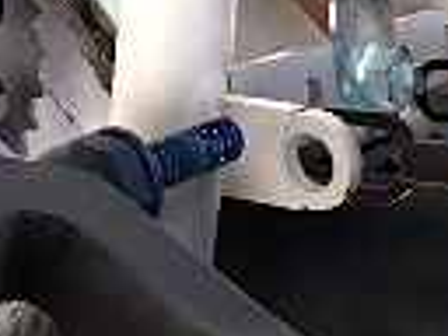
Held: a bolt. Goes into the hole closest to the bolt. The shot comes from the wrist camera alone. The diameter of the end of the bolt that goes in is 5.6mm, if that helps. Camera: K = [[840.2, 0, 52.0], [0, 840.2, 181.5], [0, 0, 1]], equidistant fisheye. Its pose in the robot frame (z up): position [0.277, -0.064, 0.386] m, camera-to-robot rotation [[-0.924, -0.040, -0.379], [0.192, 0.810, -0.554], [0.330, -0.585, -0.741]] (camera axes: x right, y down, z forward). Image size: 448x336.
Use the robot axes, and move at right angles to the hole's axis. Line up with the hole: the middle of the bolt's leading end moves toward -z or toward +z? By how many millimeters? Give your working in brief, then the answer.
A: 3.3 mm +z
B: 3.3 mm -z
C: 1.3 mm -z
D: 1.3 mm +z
Move toward the bottom of the picture ≈ 6.6 mm, along [-0.36, 0.86, -0.37]
Move further from the camera ≈ -6.2 mm, along [0.16, -0.33, -0.93]
z: 6.6 × -0.37 + -6.2 × -0.93 = 3.3 mm
Final answer: A
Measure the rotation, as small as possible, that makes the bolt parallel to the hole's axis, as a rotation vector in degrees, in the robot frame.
[0, -1, 0]
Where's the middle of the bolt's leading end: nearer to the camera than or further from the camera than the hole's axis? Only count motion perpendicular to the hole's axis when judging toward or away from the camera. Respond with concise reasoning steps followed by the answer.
Leading end at (225, 139), hole at (308, 163)
Gap along the axis ≈ 5.3 mm
Pushed straight in, it lands at (252, 129)
Its miss has a component of 39.0 px further from the camera
Scale that way ≈ 6.24 px/mm
Offset = 39.0 / 6.24 = 6.2 mm
Final answer: further
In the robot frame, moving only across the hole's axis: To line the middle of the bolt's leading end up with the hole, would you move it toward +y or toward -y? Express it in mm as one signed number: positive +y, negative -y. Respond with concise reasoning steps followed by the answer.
Move toward the bottom of the picture ≈ 6.6 mm, along [-0.36, 0.86, -0.37]
Move further from the camera ≈ -6.2 mm, along [0.16, -0.33, -0.93]
y: 6.6 × 0.86 + -6.2 × -0.33 = 7.7 mm
Final answer: 7.7
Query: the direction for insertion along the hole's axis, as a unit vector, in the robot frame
[-0.92, -0.40, -0.02]
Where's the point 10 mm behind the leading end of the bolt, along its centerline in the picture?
(169, 161)
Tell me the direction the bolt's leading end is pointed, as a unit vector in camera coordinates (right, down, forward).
[0.77, -0.28, 0.57]
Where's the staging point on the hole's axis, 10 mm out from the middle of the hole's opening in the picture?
(259, 186)
